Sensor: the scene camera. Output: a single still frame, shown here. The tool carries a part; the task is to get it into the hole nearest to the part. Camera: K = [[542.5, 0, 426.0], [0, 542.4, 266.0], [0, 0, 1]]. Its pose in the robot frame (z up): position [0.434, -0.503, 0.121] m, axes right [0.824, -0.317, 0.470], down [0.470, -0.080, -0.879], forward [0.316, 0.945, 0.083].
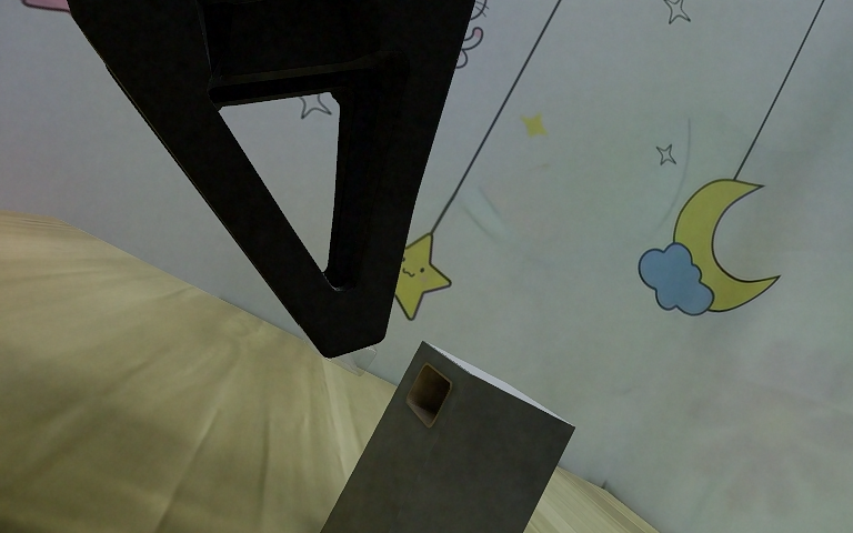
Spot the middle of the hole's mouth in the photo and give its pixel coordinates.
(427, 392)
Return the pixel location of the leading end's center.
(361, 351)
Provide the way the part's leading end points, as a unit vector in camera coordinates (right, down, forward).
[0.75, 0.51, 0.42]
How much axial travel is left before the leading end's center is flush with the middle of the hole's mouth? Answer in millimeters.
21 mm
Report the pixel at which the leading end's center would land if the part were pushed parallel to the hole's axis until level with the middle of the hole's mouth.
(431, 385)
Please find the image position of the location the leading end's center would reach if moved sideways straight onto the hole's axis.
(357, 359)
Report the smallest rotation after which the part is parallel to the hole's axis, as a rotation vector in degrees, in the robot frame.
[0, -3, -7]
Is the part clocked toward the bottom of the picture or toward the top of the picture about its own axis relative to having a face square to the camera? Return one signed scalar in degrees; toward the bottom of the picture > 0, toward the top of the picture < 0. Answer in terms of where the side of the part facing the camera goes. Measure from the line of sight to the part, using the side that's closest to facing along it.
14
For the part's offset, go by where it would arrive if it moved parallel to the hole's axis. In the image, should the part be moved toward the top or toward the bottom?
Bottom
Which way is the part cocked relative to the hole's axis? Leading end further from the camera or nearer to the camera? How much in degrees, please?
7 deg further
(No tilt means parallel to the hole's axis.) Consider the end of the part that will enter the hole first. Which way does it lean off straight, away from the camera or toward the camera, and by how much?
Away from the camera, 7°
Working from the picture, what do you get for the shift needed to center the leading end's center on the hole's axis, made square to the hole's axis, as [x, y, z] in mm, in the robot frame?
[0.0, 0.1, -2.1]
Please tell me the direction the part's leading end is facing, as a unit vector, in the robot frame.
[0.99, 0.12, -0.06]
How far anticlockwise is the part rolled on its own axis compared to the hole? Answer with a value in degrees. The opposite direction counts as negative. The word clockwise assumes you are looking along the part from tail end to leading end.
-8
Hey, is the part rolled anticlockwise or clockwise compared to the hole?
clockwise
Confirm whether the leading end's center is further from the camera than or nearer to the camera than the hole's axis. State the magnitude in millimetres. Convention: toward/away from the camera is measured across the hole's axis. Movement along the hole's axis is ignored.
0 mm
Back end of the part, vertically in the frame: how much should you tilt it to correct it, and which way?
2°, down
